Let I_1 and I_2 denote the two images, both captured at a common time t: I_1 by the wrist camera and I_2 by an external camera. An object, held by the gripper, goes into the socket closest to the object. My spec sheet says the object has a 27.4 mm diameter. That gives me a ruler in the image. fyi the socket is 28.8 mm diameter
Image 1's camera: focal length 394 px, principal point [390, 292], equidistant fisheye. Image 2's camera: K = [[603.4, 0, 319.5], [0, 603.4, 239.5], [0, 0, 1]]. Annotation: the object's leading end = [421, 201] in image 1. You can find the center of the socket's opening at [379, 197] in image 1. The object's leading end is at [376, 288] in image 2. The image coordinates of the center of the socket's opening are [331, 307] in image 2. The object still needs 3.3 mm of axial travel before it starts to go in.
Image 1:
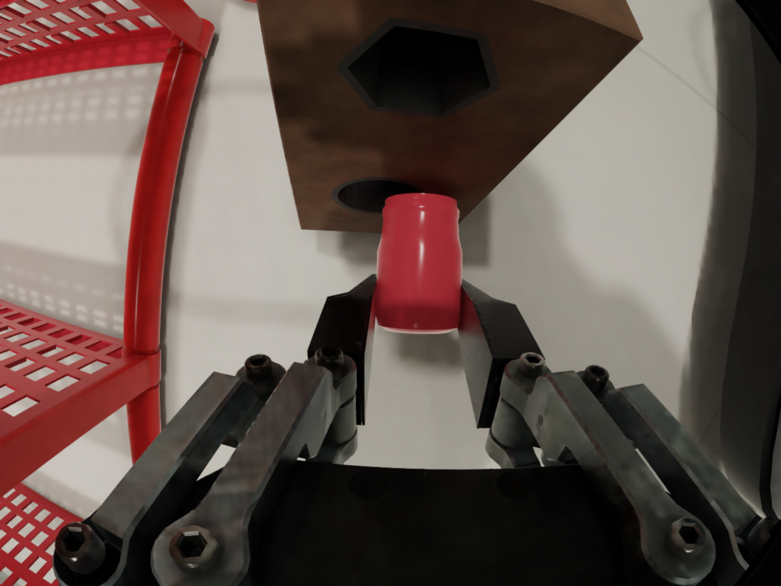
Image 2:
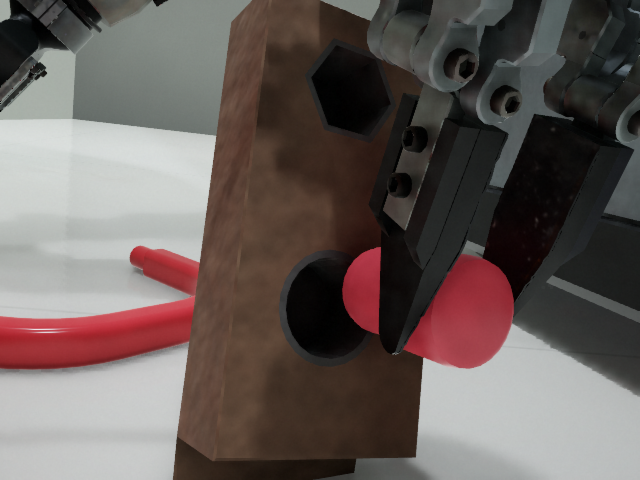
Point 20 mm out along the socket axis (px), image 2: [371, 309]

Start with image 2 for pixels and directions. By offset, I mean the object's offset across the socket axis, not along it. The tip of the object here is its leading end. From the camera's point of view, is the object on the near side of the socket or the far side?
The far side.

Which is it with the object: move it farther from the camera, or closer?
Move it closer to the camera, 14 mm.
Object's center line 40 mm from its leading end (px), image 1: [417, 324]

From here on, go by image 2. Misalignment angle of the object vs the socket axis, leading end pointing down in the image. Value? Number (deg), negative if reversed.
-9
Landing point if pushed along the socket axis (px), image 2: [370, 288]
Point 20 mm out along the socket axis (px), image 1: [378, 253]

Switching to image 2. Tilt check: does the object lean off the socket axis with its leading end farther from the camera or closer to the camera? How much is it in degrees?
0°

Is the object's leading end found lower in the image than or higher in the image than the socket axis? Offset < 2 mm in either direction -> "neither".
Higher

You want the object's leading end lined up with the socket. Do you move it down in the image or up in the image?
Down
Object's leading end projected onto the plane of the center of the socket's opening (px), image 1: [421, 192]
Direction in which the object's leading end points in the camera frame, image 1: [0.03, -1.00, -0.01]
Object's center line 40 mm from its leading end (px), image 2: [472, 314]
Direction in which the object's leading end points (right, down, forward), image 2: [-0.49, -0.08, 0.87]

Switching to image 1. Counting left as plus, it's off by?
-14 mm

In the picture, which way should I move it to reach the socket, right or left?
left
